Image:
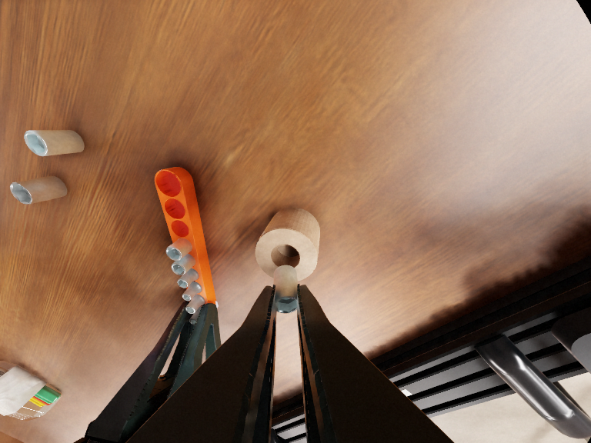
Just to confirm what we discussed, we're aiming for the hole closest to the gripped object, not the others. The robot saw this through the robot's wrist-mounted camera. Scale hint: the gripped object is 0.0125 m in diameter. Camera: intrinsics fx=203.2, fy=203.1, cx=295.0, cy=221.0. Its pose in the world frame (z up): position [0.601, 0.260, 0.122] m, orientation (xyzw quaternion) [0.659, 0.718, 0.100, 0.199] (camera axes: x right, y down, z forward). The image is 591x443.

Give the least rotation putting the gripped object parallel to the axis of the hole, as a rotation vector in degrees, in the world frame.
[13, -6, 0]
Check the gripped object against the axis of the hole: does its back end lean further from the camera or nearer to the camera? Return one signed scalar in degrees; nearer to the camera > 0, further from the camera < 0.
-3
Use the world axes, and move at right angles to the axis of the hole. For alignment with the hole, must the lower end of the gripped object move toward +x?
No
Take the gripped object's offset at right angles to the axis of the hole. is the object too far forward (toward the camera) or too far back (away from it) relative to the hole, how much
too far back, 7.5 mm
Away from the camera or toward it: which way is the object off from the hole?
away
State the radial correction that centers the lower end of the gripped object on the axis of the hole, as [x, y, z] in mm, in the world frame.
[-7.9, -0.9, 0.0]
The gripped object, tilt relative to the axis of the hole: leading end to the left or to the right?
Left
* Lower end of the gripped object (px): [285, 272]
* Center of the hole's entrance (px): [285, 257]
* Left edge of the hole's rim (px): [271, 252]
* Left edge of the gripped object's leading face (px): [274, 271]
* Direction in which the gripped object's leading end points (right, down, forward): [-0.07, -0.51, 0.86]
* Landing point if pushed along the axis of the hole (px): [286, 269]
